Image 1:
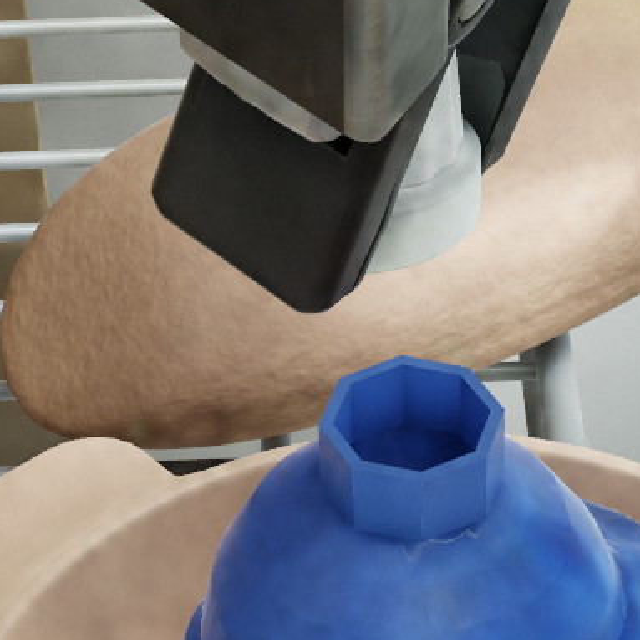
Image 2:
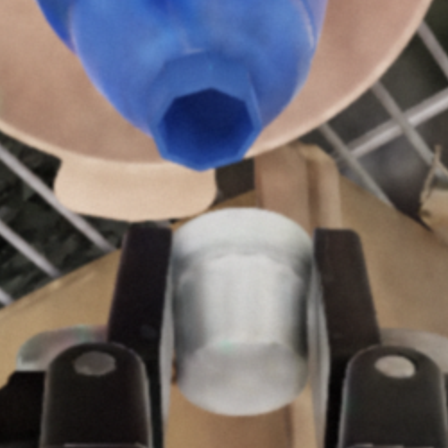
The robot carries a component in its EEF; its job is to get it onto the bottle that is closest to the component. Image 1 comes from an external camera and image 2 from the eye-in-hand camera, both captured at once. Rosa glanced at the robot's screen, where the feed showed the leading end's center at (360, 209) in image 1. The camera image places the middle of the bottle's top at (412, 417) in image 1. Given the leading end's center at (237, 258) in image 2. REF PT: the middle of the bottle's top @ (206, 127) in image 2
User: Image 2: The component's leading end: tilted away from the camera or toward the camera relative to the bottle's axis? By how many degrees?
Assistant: Toward, 5 degrees

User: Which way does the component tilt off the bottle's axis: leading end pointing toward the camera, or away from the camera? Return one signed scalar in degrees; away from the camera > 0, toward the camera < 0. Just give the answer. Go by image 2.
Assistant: -5

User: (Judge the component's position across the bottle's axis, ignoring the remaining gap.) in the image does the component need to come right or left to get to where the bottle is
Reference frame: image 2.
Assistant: left

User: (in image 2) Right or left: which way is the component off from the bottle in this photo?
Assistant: It's off to the right.

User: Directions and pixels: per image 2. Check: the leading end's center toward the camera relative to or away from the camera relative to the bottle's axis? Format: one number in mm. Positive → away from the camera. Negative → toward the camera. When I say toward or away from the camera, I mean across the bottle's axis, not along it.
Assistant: +5

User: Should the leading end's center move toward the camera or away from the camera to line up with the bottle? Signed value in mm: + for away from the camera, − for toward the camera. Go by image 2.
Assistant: -5
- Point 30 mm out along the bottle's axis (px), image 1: (410, 191)
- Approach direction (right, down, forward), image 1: [0.01, 0.82, 0.57]
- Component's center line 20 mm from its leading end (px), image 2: (242, 363)
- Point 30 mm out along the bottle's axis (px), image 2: (222, 250)
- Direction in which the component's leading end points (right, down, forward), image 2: [-0.04, -0.78, 0.63]
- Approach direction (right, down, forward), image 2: [-0.10, -0.71, 0.69]
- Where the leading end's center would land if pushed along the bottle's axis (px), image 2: (221, 146)
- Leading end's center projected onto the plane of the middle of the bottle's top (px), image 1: (364, 417)
